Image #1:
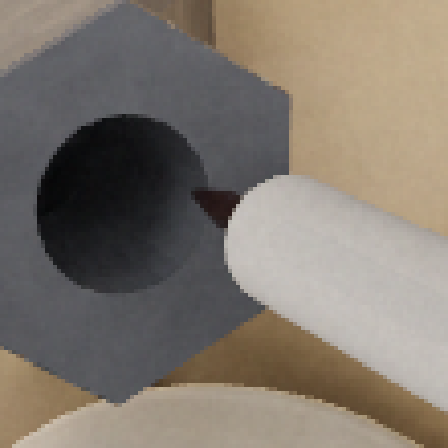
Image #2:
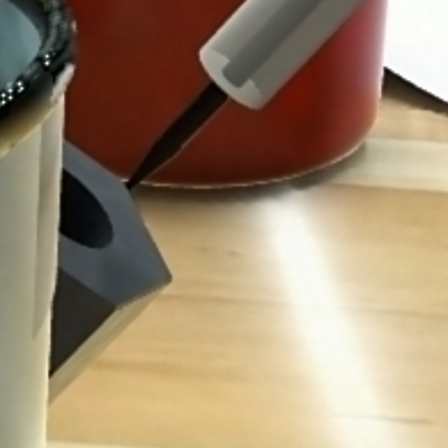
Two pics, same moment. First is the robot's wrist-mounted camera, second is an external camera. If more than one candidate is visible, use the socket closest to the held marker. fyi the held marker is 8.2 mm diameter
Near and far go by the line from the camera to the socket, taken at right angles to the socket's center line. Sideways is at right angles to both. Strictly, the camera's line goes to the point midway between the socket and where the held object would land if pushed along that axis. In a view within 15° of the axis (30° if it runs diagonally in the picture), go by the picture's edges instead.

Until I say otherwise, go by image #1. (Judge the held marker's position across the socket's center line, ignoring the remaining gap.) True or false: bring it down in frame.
True
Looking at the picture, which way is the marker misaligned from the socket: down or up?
Up
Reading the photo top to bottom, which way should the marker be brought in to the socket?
Toward the bottom
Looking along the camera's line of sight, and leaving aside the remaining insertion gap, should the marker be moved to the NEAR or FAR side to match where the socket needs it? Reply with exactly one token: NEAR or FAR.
NEAR
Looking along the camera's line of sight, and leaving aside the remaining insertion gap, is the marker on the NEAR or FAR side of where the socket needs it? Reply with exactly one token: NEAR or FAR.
FAR
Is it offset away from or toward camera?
Away
